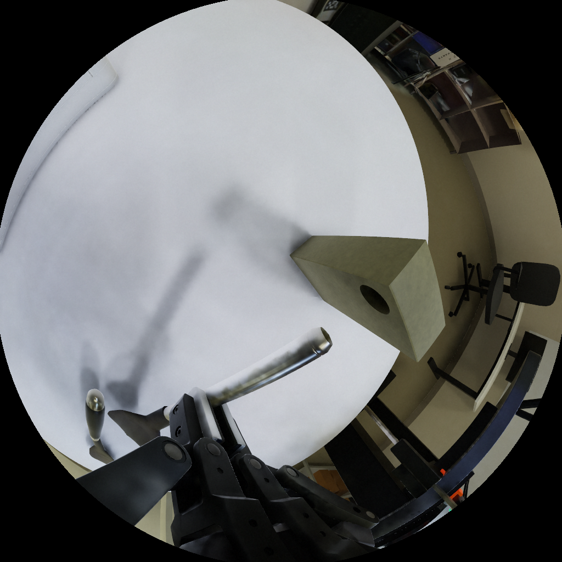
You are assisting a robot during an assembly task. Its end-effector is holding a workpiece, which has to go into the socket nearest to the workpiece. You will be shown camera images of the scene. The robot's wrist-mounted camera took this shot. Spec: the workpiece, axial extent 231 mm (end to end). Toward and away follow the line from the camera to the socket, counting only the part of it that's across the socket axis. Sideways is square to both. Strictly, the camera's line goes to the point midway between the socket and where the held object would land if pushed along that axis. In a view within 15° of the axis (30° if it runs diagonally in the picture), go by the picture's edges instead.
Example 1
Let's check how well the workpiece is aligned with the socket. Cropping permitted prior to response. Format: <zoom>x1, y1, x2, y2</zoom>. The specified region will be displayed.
<zoom>220, 250, 400, 430</zoom>
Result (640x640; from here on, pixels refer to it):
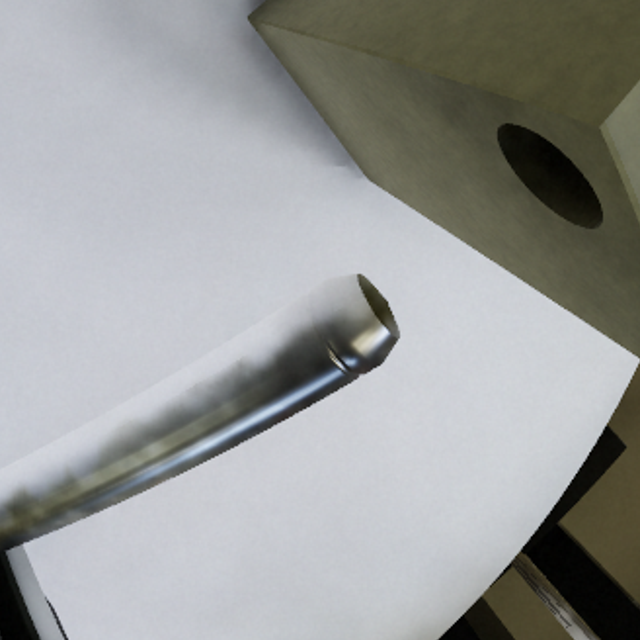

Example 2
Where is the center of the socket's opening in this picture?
(548, 177)

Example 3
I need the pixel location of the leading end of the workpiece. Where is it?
(386, 299)

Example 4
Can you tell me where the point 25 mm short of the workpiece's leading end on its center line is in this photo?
(199, 419)

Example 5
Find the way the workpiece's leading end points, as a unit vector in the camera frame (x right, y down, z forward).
[0.77, -0.61, -0.18]

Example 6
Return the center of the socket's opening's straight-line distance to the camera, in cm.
7.8 cm

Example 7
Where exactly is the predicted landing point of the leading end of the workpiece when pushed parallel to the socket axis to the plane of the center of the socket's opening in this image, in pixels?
(531, 157)

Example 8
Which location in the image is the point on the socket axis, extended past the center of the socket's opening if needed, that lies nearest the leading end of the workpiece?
(405, 319)

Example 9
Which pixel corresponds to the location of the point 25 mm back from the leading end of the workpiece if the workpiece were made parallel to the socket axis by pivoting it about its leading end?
(203, 454)

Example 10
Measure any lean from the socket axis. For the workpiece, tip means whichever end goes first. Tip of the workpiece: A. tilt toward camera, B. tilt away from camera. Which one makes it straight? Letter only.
B

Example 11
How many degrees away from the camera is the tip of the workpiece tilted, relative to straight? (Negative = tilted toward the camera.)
-12.3°

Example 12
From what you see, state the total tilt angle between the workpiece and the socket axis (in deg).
14.6
